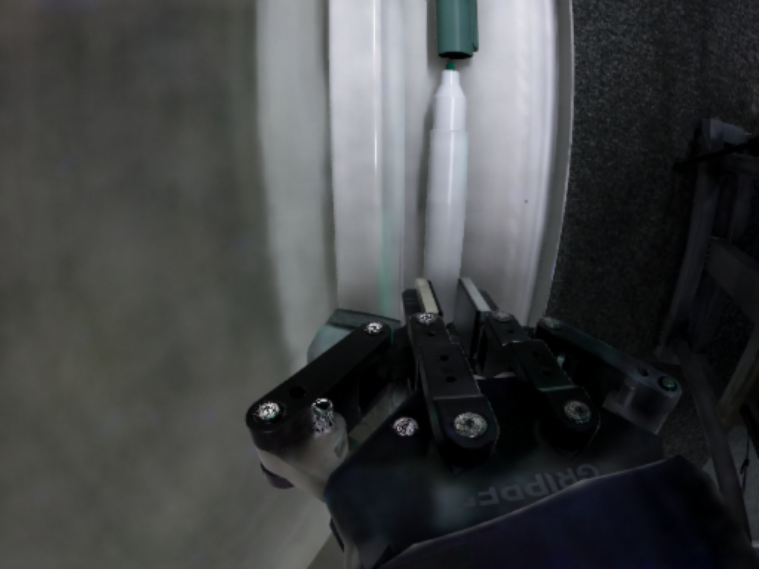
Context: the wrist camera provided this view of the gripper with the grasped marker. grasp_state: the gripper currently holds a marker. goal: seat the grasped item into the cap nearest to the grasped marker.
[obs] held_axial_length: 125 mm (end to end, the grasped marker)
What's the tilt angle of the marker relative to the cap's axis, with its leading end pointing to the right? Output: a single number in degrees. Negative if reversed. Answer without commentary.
0.8
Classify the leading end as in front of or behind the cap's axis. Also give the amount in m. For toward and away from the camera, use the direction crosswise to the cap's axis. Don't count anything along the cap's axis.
Unclear from this view: probably between 0.004 m in front and 0.009 m behind. I'd look again from closer, or from another side.
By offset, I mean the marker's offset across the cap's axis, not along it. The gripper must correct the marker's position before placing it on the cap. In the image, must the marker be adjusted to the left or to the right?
To the right
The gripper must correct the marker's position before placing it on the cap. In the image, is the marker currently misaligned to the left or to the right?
To the left
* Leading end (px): (450, 62)
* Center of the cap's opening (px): (454, 55)
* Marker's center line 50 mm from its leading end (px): (447, 177)
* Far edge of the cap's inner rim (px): (454, 58)
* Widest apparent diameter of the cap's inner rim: 33 px
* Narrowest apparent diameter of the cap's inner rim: 7 px
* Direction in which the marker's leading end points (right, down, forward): [0.00, -0.91, -0.41]
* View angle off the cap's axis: 76.6°
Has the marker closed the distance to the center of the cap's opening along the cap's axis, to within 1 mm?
No
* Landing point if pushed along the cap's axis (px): (450, 54)
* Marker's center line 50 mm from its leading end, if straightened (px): (449, 177)
